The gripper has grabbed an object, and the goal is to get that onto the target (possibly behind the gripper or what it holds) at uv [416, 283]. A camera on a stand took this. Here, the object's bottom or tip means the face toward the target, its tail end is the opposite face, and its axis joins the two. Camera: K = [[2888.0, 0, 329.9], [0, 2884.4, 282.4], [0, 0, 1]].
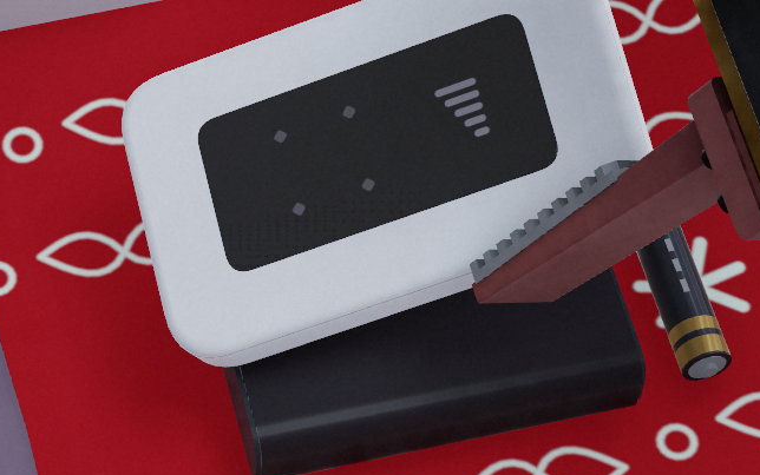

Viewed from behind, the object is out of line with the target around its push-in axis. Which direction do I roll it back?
Counterclockwise

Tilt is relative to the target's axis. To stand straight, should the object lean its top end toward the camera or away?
away

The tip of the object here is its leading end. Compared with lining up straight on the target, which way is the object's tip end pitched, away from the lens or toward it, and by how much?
Away from the lens, 19°

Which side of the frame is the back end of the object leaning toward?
Left

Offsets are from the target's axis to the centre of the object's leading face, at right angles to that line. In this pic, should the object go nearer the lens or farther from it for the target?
Nearer

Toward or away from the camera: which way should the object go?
Toward the camera

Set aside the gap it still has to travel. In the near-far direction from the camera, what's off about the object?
It's too far from the camera.

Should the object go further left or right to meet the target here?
right

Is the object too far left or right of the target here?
left

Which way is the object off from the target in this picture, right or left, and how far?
Left, 6.2 mm
